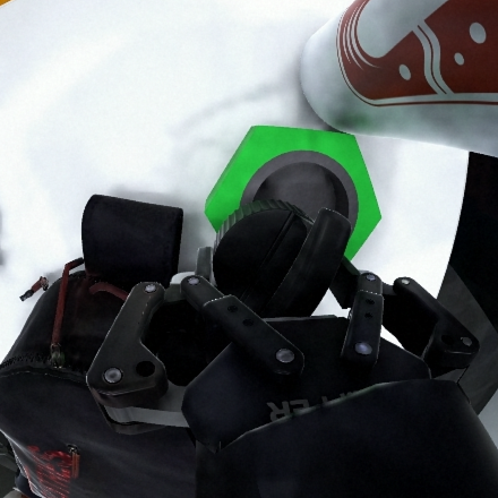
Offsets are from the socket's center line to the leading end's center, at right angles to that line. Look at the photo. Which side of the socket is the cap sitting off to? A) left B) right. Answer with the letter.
A

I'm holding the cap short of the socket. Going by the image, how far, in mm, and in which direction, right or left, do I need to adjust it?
25 mm, right

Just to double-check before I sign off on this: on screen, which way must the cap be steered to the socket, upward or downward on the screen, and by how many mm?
Upward, 21 mm
